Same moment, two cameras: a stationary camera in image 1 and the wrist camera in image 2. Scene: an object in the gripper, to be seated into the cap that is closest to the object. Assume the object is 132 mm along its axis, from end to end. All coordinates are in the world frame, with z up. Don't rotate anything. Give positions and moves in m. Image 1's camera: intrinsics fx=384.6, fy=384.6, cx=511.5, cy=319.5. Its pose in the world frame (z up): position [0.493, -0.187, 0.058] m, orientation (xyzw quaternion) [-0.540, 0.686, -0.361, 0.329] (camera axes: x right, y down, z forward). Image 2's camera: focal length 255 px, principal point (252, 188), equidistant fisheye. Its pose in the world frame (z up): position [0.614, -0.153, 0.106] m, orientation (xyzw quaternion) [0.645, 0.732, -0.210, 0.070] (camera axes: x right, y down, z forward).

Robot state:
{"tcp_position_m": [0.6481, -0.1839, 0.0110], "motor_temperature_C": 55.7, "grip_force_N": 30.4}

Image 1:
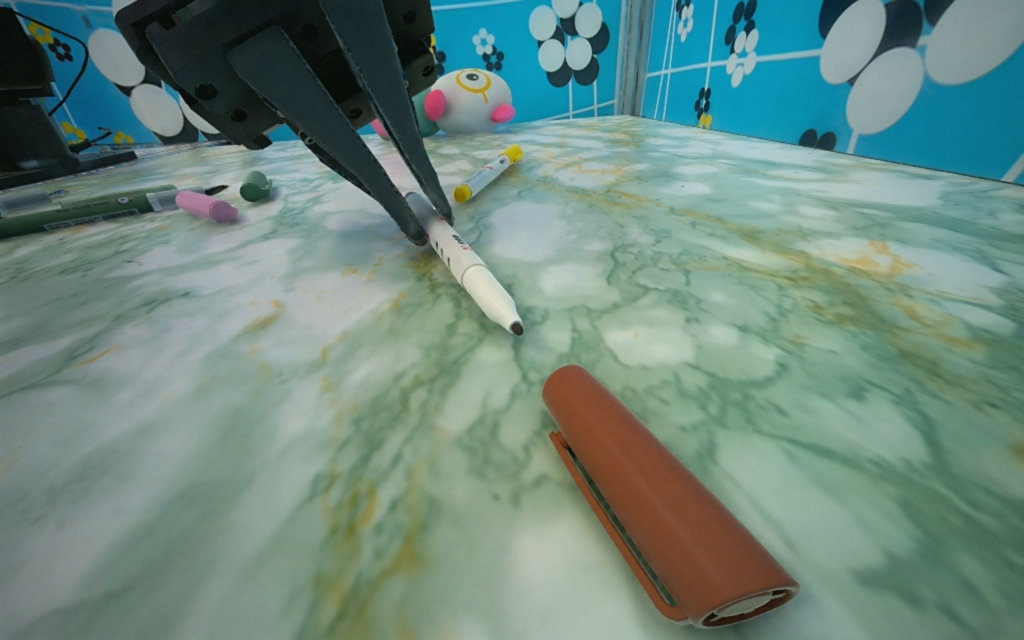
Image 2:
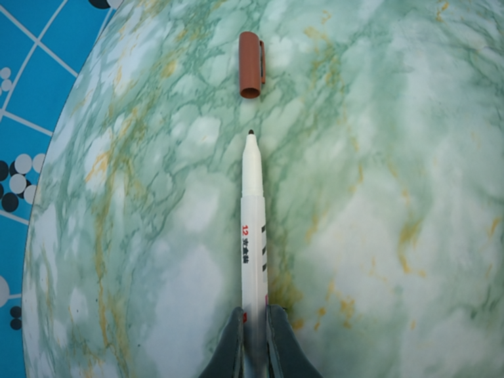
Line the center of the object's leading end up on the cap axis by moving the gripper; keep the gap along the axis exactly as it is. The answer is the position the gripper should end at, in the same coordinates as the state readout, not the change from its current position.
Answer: [0.6482, -0.1842, 0.0107]
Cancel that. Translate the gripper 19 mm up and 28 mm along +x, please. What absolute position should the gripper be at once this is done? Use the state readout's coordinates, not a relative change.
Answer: [0.6761, -0.1839, 0.0300]
